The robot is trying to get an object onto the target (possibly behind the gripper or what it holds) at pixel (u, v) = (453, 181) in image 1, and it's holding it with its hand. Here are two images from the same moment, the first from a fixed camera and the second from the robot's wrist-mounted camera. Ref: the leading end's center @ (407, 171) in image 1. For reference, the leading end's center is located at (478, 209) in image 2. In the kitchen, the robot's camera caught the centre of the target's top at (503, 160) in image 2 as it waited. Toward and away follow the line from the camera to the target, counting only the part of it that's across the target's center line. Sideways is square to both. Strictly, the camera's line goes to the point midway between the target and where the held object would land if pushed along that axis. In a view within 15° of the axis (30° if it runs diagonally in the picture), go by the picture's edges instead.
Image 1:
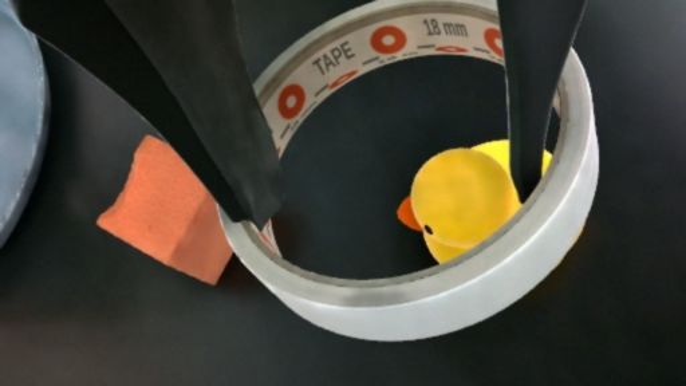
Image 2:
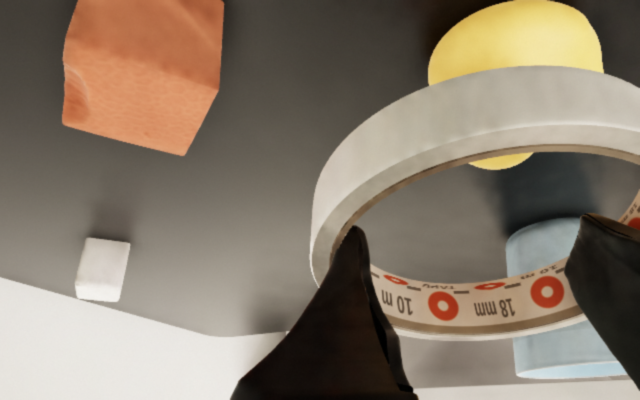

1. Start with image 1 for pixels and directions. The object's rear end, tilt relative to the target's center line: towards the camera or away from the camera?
away
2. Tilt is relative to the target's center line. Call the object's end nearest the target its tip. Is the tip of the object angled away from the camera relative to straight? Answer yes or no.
no
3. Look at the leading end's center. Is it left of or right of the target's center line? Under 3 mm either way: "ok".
left
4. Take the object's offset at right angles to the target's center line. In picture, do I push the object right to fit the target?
Yes
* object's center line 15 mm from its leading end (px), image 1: (389, 135)
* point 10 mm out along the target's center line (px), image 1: (446, 168)
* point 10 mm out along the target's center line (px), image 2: (510, 191)
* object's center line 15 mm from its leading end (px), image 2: (491, 257)
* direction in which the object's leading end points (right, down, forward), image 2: [0.03, -0.76, 0.65]
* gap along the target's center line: 15 mm
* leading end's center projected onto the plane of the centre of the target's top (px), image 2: (469, 163)
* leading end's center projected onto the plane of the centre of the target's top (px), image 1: (420, 190)
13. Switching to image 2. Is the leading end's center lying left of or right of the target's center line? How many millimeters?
left, 9 mm
